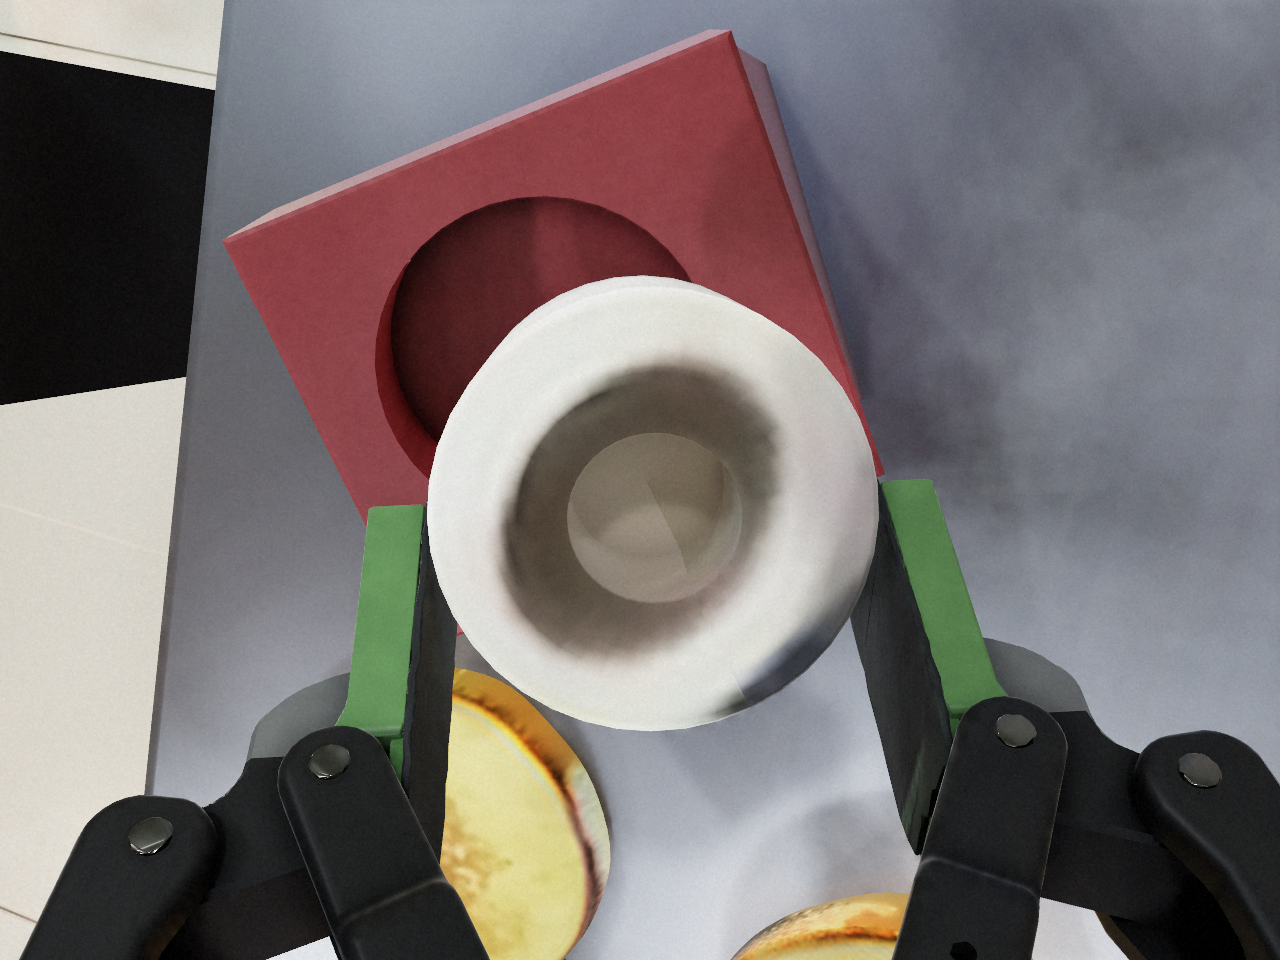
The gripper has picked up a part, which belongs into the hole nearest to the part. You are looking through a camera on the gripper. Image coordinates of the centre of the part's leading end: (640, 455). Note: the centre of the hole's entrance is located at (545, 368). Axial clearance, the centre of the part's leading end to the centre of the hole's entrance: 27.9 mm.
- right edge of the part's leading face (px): (817, 451)
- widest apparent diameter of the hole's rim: 339 px
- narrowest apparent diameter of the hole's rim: 326 px
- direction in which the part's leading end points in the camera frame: [-0.04, -0.19, 0.98]
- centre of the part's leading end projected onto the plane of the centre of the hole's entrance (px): (634, 407)
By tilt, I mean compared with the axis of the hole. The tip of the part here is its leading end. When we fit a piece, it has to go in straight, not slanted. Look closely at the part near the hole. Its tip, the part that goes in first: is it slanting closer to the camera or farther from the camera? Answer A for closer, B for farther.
B
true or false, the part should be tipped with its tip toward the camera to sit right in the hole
true
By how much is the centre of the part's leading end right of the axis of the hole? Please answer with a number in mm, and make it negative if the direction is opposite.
15.9
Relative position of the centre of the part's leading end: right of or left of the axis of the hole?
right
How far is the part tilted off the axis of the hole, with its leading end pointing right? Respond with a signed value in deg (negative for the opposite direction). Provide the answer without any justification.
0
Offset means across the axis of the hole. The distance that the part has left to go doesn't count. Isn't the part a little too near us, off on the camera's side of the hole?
No
